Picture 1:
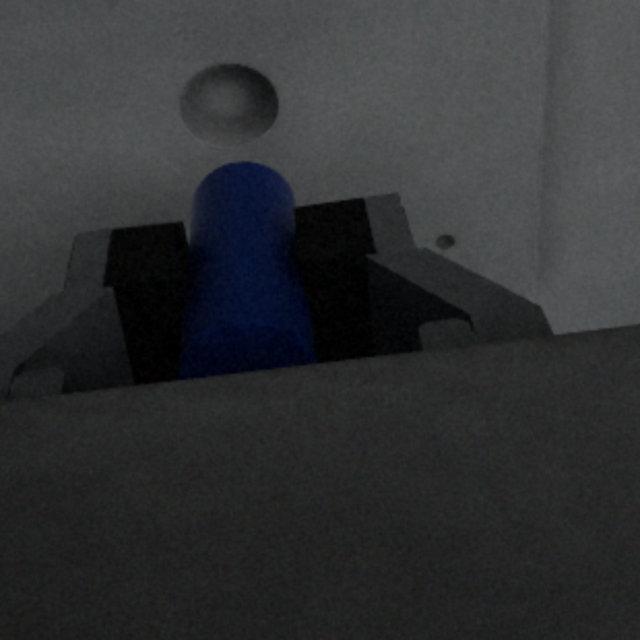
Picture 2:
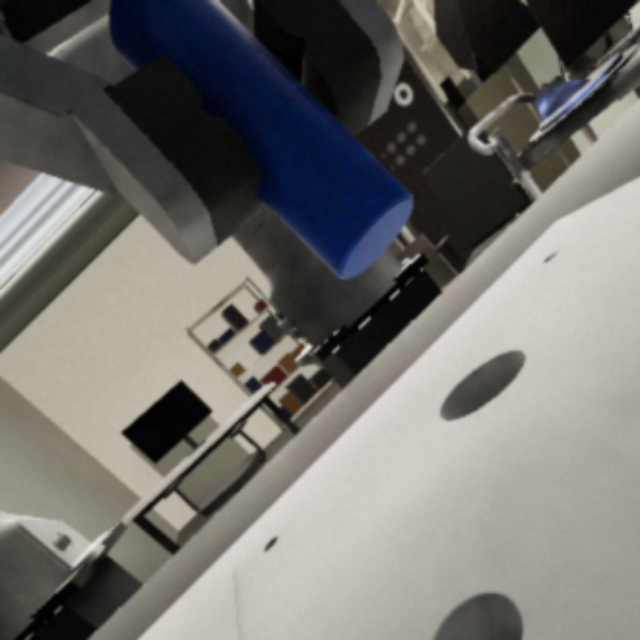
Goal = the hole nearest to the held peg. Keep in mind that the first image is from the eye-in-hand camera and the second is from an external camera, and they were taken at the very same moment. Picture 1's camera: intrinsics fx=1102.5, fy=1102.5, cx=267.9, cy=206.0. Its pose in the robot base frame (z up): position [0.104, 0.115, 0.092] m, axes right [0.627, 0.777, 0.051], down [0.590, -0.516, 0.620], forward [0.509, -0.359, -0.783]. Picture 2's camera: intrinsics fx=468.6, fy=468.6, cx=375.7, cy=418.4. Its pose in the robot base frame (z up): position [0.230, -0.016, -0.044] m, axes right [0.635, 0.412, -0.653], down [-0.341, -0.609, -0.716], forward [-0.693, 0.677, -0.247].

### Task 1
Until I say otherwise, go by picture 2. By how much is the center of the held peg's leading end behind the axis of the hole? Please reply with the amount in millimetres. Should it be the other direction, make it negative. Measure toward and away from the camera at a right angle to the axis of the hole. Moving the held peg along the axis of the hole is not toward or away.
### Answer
0
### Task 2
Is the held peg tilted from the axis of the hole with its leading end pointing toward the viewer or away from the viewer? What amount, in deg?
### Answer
Toward, 13°
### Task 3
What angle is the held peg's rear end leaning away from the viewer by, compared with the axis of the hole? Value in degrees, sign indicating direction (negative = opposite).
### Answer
13
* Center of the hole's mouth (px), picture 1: [229, 107]
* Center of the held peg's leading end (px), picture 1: [244, 208]
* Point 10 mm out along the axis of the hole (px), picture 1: [230, 139]
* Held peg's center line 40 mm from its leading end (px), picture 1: [247, 341]
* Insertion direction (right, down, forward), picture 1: [-0.05, -0.62, 0.78]
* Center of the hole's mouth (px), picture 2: [480, 384]
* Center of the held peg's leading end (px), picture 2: [377, 241]
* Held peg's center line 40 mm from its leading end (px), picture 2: [195, 57]
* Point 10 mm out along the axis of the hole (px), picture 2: [443, 339]
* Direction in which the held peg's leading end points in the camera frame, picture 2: [0.70, 0.71, 0.00]
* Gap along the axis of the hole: 29 mm
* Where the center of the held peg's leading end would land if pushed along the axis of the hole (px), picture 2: [487, 377]
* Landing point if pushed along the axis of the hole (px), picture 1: [238, 108]
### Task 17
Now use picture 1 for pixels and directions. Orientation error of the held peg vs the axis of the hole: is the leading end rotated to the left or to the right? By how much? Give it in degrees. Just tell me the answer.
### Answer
Right, 1°
